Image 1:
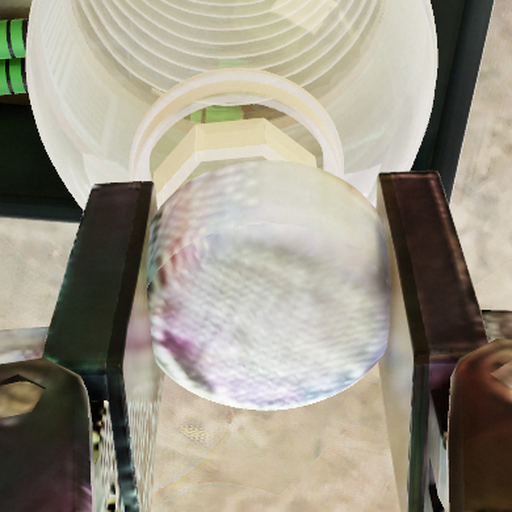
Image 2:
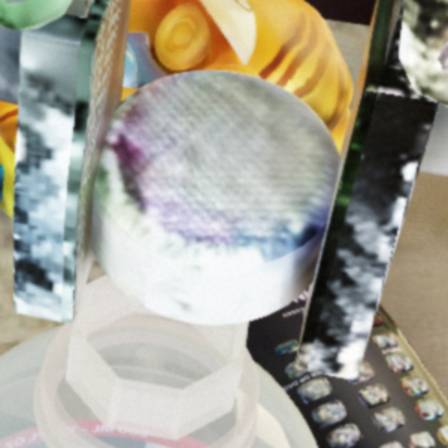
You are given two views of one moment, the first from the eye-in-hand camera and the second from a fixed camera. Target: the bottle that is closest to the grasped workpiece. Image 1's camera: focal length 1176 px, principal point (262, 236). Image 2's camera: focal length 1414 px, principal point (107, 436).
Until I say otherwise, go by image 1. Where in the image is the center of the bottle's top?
(238, 223)

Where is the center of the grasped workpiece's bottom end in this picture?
(266, 260)

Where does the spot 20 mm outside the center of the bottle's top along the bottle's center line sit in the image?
(242, 314)

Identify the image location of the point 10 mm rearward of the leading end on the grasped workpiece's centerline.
(268, 323)

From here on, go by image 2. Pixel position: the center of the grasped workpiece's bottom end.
(208, 222)

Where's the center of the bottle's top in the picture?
(160, 327)

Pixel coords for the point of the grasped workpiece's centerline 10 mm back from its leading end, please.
(217, 164)

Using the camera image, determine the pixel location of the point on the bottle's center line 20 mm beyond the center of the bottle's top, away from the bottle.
(184, 201)

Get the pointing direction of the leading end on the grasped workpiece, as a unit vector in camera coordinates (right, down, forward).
[-0.03, 0.47, 0.88]

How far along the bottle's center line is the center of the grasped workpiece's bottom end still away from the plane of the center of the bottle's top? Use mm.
14.7 mm

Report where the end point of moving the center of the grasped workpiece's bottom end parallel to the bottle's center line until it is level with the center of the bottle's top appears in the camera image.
(189, 311)

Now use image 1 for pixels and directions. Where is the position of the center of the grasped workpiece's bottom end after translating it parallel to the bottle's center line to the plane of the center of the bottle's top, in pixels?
(261, 197)

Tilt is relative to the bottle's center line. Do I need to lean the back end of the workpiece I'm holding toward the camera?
Yes.

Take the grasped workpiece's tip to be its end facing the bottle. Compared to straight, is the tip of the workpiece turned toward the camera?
Yes

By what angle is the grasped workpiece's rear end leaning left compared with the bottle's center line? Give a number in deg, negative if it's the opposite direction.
2

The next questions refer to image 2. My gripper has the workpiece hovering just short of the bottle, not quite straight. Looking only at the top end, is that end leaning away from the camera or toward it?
Toward the camera.

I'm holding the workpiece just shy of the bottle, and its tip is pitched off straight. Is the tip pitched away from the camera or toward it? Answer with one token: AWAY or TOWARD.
AWAY
